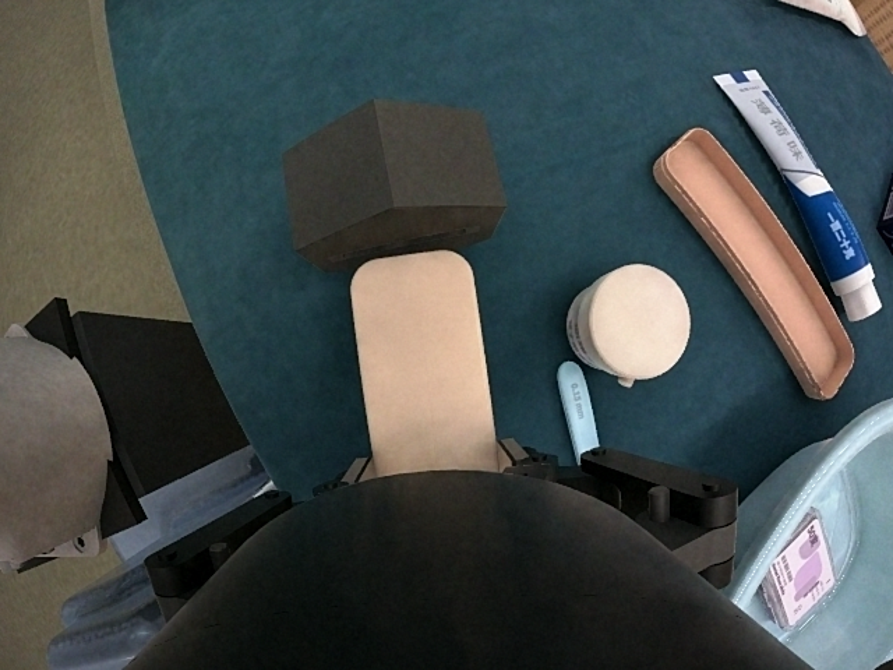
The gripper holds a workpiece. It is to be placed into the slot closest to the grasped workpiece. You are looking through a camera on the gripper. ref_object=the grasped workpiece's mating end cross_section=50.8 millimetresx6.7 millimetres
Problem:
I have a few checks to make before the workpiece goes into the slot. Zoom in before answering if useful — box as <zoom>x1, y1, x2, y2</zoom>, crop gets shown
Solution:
<zoom>280, 140, 620, 480</zoom>
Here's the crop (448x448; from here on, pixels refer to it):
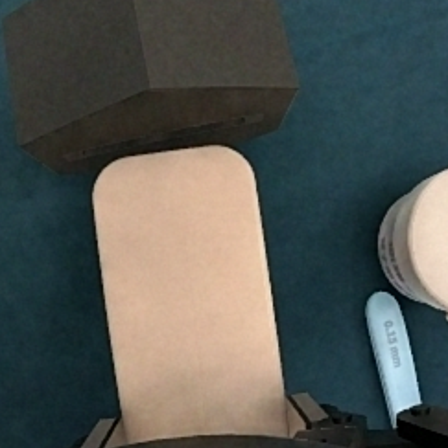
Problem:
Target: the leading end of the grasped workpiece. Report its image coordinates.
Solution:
[168, 151]
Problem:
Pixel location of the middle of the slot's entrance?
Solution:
[163, 136]
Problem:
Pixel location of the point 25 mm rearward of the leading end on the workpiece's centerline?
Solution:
[178, 230]
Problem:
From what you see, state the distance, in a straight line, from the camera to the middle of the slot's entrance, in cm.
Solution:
18.8 cm
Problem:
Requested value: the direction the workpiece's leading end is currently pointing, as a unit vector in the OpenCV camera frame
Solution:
[-0.14, -0.99, 0.05]
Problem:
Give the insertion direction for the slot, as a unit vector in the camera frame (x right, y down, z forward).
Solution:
[-0.21, -0.98, 0.03]
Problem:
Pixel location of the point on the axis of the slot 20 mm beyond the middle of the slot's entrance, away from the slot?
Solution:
[176, 196]
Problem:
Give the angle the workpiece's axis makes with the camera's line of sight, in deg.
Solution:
76
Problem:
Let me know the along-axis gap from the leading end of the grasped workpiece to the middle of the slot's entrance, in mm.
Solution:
6
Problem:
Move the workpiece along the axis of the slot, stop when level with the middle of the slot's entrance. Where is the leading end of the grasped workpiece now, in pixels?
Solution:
[165, 134]
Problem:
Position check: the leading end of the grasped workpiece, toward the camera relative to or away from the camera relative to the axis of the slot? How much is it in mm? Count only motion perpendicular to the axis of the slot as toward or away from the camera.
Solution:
Unclear from this view: probably between 10 mm toward and 0 mm. A closer look or another angle would help.
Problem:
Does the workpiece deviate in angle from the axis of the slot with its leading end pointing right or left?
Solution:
right
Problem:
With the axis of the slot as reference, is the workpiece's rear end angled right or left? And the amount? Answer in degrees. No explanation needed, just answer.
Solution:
4 deg left
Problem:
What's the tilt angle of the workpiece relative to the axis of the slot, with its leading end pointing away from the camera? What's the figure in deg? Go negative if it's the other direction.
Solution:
1
